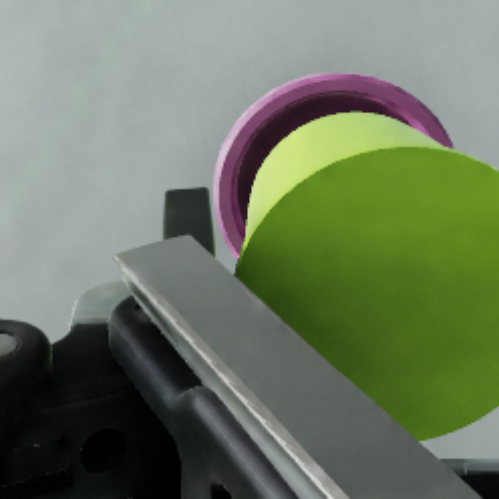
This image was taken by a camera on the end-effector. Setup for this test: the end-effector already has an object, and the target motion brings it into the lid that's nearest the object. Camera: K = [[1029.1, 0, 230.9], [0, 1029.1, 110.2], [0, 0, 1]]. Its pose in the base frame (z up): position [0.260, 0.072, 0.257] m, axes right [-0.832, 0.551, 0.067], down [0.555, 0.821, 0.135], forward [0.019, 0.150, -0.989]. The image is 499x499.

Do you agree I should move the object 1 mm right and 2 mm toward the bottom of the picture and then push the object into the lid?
No. Tilt the object's tail end 3° toward the top of the picture, pivoting on its leading end. Then make that move, and push it straight in.

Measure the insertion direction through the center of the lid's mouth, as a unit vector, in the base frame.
[0.00, 0.00, -1.00]

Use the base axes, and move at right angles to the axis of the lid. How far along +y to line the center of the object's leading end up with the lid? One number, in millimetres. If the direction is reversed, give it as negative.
2

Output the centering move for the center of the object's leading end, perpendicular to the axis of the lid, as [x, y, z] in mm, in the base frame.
[-0.1, 2.0, 0.0]

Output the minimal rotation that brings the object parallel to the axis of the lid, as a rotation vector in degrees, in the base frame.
[3, -1, 0]
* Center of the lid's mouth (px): (339, 191)
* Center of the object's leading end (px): (350, 204)
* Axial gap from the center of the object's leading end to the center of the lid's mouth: 19 mm
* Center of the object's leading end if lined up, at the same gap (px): (356, 212)
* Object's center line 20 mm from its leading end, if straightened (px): (371, 231)
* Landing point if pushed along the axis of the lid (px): (333, 183)
